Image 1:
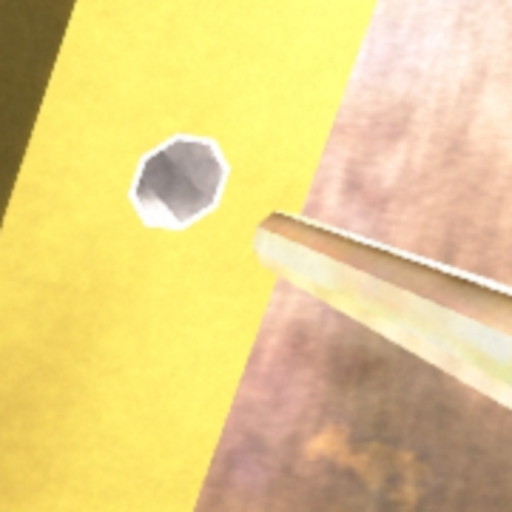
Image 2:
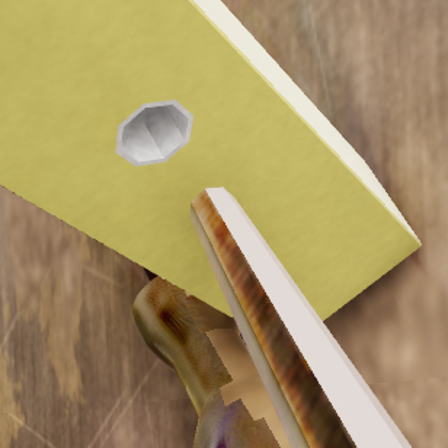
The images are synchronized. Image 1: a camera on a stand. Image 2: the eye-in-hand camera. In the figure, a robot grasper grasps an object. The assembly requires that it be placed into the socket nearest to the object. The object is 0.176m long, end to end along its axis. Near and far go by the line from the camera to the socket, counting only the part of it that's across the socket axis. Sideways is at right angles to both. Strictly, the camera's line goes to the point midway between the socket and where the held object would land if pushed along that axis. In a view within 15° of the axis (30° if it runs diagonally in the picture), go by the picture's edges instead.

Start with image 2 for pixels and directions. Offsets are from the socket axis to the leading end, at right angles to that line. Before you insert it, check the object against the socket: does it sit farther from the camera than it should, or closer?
Closer
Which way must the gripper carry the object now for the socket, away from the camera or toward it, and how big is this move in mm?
Away from the camera, 2.9 mm.
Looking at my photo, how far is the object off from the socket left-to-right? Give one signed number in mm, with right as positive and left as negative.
+1.7 mm
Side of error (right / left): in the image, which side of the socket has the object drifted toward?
Right
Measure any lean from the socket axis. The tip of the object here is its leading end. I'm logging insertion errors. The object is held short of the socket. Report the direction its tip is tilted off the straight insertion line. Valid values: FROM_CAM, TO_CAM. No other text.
FROM_CAM
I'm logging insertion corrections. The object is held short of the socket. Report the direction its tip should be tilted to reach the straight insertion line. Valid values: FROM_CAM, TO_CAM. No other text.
TO_CAM
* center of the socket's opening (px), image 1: (179, 182)
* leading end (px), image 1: (277, 239)
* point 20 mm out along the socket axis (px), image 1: (261, 271)
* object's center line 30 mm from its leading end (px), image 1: (454, 319)
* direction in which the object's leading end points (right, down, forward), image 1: [-0.58, -0.20, 0.79]
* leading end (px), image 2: (212, 207)
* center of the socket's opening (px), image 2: (154, 133)
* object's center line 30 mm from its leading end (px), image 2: (305, 371)
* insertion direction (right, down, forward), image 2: [-0.45, -0.79, 0.41]
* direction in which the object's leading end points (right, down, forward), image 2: [-0.39, -0.69, 0.61]
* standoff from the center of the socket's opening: 17.2 mm
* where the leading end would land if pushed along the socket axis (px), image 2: (157, 113)
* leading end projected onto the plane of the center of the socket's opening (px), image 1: (206, 164)
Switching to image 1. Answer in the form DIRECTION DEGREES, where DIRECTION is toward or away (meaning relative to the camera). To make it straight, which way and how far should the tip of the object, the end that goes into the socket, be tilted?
toward 4
